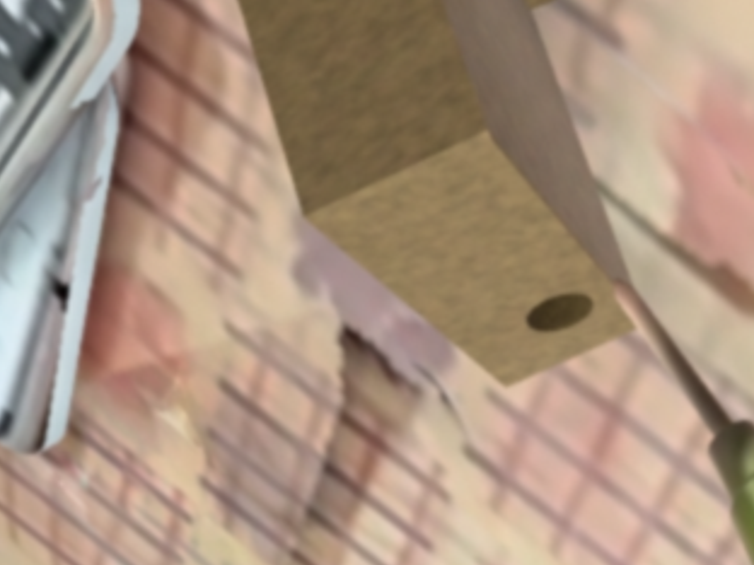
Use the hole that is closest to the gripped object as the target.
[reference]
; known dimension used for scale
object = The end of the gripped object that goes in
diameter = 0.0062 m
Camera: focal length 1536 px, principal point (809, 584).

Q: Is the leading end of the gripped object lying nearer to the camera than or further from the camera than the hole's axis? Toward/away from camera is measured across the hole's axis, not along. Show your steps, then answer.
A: Leading end at (616, 280), hole at (560, 312)
Gap along the axis ≈ 2.0 mm
Pushed straight in, it lands at (610, 266)
Its miss has a component of 27.9 px nearer to the camera
Scale that way ≈ 4.31 px/mm
Offset = 27.9 / 4.31 = 6.5 mm
Answer: Nearer
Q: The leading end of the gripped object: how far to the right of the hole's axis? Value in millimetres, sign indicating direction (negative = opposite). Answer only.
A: 7.3
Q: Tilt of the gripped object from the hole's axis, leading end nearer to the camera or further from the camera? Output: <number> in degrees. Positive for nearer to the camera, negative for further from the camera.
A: -14
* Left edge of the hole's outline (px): (527, 324)
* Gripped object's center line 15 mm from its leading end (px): (678, 367)
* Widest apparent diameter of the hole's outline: 69 px
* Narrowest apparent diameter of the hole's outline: 33 px
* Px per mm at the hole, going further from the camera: 4.2
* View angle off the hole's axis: 61°
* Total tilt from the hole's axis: 18°
